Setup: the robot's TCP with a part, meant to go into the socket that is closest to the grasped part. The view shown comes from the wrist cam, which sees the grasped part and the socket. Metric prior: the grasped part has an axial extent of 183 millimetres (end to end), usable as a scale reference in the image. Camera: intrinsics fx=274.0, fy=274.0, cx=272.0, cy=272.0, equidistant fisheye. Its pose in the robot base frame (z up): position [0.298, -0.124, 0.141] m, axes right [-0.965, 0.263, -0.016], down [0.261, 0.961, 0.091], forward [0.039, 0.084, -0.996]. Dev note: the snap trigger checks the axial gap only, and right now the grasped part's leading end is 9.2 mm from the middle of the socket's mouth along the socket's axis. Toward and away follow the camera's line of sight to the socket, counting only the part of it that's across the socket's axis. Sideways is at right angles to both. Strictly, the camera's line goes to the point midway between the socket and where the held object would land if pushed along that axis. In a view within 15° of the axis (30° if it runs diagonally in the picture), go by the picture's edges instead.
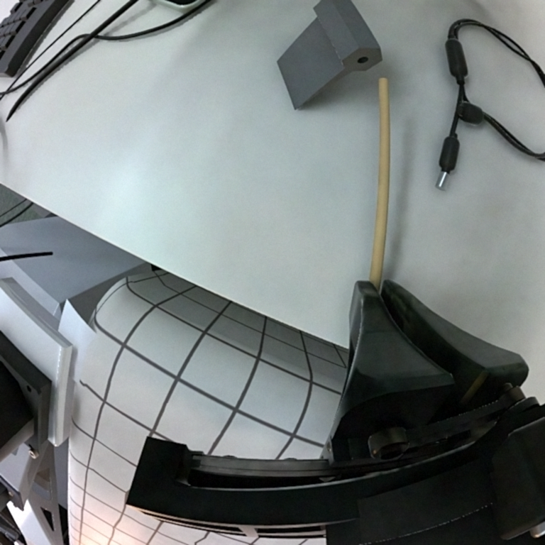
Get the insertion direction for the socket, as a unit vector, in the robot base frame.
[0.00, -1.00, 0.00]
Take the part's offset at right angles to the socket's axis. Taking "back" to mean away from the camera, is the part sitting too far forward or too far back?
too far back
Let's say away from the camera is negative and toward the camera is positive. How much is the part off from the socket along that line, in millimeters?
-7.8 mm
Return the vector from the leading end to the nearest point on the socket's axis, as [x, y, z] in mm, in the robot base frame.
[7.9, 0.0, 4.3]
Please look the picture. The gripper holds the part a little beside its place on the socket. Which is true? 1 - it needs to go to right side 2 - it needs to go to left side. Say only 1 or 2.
2
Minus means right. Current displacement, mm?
-4.4 mm
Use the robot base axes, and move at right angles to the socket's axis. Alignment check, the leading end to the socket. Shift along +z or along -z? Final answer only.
+z
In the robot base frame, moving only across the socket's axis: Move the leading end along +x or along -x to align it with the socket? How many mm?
7.9 mm +x
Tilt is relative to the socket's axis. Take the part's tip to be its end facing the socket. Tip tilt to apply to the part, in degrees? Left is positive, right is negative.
+19°
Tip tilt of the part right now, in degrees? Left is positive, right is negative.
-19°
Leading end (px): (383, 80)
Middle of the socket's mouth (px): (362, 60)
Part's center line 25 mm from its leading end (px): (384, 129)
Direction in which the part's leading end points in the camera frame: [0.05, -0.97, -0.23]
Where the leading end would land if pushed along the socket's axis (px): (375, 64)
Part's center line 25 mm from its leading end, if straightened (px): (403, 127)
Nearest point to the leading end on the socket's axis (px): (370, 76)
